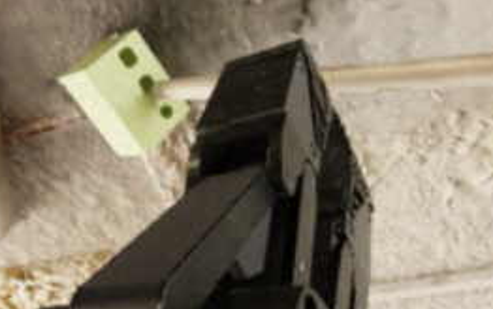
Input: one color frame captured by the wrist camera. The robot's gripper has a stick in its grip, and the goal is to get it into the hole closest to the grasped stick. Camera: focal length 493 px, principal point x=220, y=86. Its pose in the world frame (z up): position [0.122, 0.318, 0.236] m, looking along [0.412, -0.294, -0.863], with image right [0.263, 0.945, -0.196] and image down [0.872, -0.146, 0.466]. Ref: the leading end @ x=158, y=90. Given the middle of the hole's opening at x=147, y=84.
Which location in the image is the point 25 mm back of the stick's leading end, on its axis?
x=188, y=88
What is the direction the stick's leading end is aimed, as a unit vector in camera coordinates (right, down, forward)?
[-0.72, 0.05, 0.70]
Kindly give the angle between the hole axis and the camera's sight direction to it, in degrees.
33 degrees
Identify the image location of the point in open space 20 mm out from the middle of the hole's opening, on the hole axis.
x=167, y=80
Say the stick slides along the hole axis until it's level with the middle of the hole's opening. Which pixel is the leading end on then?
x=152, y=91
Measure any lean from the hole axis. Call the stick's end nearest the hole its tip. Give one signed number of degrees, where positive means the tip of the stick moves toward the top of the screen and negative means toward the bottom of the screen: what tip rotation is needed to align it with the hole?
-5
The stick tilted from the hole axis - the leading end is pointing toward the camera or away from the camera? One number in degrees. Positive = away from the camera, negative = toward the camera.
-4
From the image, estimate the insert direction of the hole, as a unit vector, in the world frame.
[0.25, -0.85, -0.46]
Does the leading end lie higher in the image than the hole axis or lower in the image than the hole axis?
Lower
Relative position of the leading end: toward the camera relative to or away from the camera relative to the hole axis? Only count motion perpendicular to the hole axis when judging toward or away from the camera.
Away
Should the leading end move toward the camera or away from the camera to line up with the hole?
Toward
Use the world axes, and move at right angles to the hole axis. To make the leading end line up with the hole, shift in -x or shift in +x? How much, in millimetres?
-x, 5 mm
